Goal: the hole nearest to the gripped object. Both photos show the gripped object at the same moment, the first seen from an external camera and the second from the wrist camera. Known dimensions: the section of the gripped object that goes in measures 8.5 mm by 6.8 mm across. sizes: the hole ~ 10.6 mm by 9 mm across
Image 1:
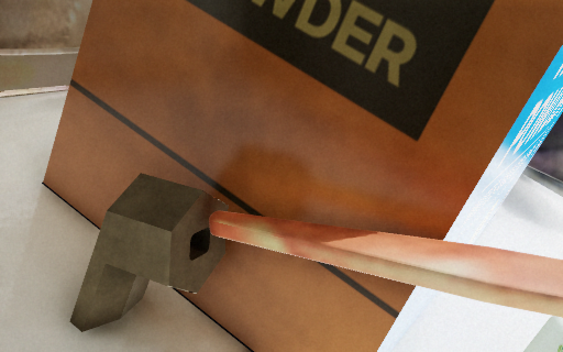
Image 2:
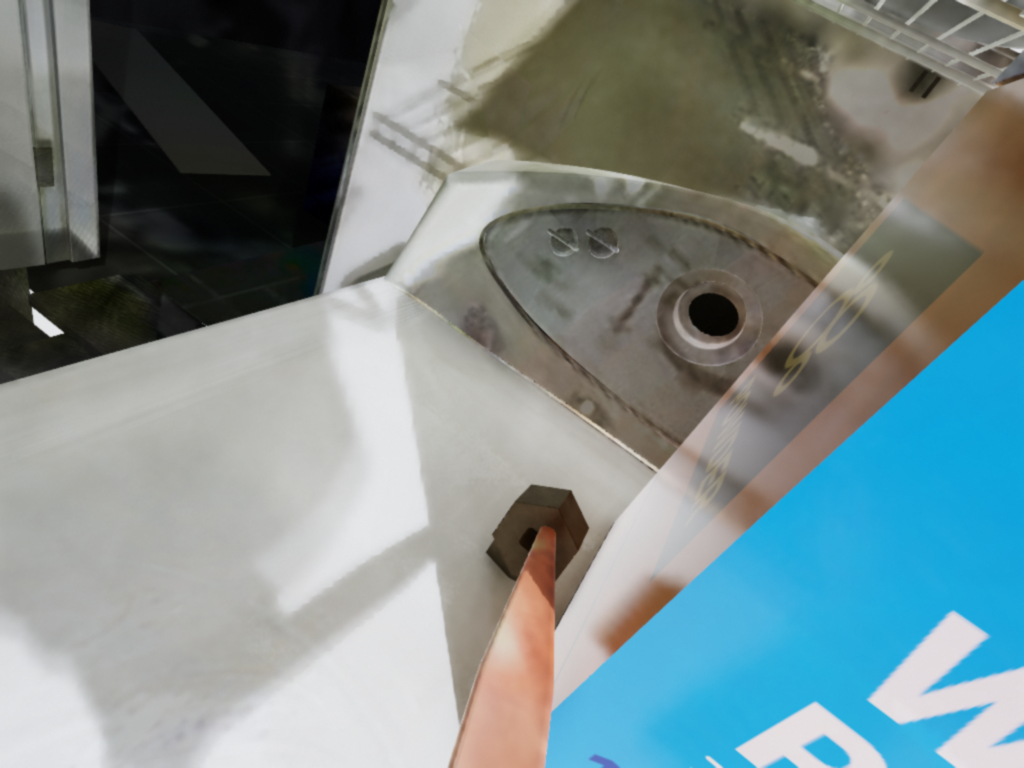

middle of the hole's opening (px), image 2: (534, 542)

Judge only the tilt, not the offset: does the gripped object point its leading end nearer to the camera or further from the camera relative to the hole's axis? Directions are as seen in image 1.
nearer

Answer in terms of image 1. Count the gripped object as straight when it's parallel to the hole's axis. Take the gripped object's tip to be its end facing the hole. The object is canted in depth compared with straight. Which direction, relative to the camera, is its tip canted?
Toward the camera
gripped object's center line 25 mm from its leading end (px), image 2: (539, 565)
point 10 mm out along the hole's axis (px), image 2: (527, 552)
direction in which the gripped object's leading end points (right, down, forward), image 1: [-0.94, -0.15, 0.32]
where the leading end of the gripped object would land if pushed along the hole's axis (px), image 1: (204, 220)
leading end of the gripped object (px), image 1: (211, 222)
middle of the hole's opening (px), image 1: (200, 243)
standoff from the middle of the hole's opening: 2.3 mm
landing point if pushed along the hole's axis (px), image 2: (548, 531)

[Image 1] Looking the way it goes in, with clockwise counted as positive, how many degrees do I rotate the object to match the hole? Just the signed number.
+15

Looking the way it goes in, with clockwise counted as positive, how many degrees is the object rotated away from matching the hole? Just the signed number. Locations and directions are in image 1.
-15
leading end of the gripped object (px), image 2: (546, 533)
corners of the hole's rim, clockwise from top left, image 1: (190, 235), (210, 225), (209, 251), (189, 262)

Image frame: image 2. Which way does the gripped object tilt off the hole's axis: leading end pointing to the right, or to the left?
left

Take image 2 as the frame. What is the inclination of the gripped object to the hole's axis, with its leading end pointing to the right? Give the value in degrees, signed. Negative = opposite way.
-8
